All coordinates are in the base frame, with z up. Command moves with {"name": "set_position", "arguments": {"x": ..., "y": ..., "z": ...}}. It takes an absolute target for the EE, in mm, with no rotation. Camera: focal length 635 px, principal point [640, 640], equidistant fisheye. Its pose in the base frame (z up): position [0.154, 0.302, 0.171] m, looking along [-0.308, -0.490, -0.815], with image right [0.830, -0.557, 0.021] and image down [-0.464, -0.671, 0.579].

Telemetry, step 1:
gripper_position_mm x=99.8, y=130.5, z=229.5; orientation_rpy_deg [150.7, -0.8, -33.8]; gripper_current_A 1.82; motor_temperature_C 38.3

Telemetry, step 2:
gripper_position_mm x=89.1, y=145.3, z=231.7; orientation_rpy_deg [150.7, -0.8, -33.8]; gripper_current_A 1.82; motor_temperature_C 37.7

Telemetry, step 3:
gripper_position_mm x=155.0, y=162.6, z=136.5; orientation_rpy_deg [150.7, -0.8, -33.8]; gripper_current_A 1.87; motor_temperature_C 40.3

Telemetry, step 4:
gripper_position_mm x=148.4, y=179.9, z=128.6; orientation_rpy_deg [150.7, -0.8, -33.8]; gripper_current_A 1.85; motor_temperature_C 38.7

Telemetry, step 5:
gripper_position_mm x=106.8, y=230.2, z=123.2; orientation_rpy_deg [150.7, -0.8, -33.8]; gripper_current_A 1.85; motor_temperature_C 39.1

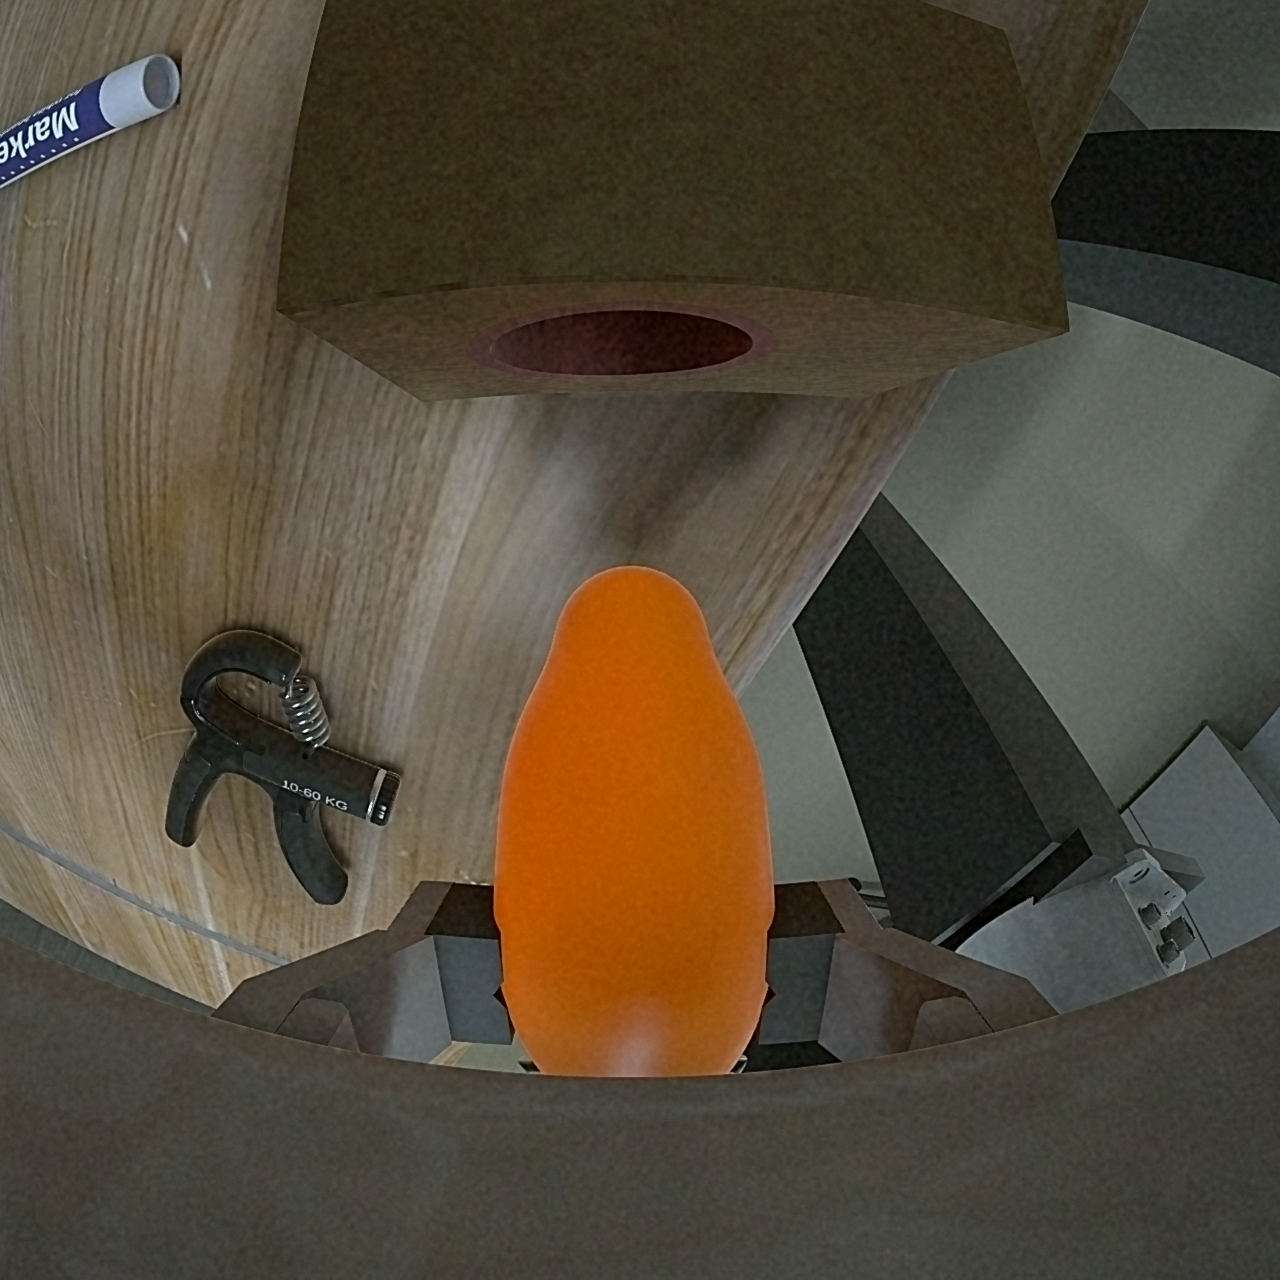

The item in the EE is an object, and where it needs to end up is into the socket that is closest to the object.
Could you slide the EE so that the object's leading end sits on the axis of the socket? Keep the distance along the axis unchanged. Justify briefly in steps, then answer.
Now at x=106.8, y=230.2, z=123.2
Move by x=-0.5, y=0.1, z=-0.4
x: 106.8 - 0.5 = 106.3
y: 230.2 + 0.1 = 230.3
z: 123.2 - 0.4 = 122.8
Final answer: {"name": "set_position", "arguments": {"x": 106.3, "y": 230.3, "z": 122.8}}

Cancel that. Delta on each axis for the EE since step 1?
x=7.0, y=99.7, z=-106.3

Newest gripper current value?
1.85 A
